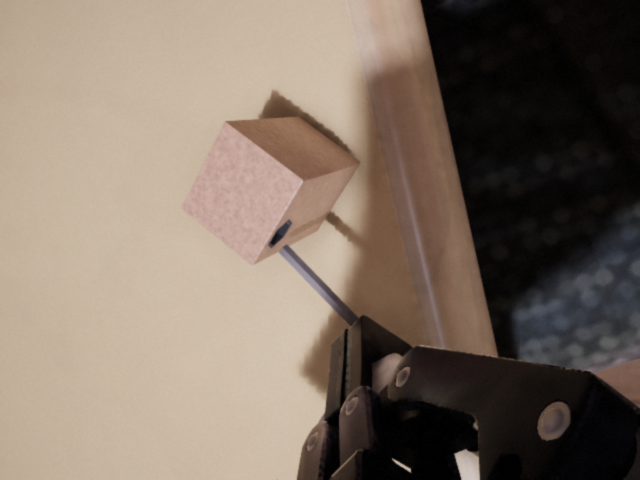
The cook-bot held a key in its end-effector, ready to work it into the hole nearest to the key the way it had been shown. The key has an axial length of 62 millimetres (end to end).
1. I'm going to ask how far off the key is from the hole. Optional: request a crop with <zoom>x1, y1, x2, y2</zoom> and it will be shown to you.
<zoom>230, 190, 360, 320</zoom>
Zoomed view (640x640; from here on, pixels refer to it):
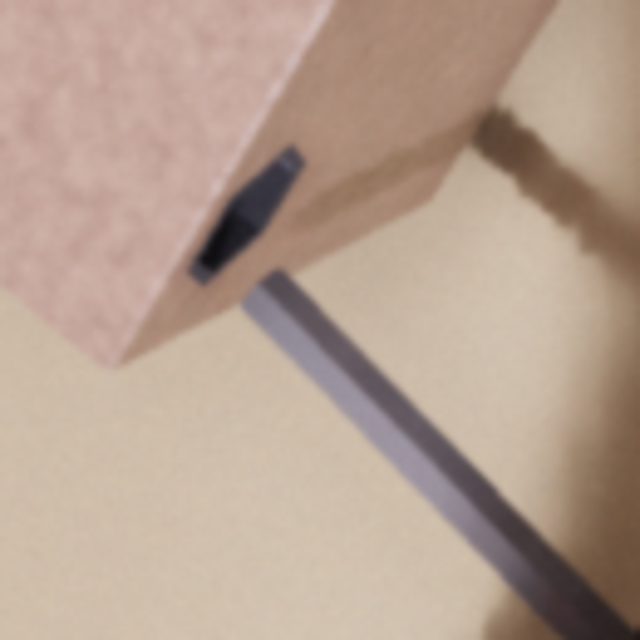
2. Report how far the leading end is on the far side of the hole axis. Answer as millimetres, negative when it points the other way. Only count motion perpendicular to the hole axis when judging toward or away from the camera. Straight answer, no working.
1
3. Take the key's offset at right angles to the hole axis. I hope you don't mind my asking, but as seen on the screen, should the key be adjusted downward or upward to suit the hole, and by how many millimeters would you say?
Upward, 3 mm
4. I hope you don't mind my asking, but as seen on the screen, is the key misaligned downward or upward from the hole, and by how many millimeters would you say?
Downward, 3 mm
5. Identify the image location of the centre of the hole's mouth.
[247, 216]
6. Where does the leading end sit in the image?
[261, 288]
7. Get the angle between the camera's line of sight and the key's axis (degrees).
76.3
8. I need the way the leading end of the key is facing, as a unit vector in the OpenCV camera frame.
[-0.69, -0.70, 0.20]
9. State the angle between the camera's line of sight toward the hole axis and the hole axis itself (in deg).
75.9
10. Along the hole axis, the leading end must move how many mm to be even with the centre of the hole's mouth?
4 mm
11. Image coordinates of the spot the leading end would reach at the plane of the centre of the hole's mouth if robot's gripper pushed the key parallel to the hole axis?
[221, 256]
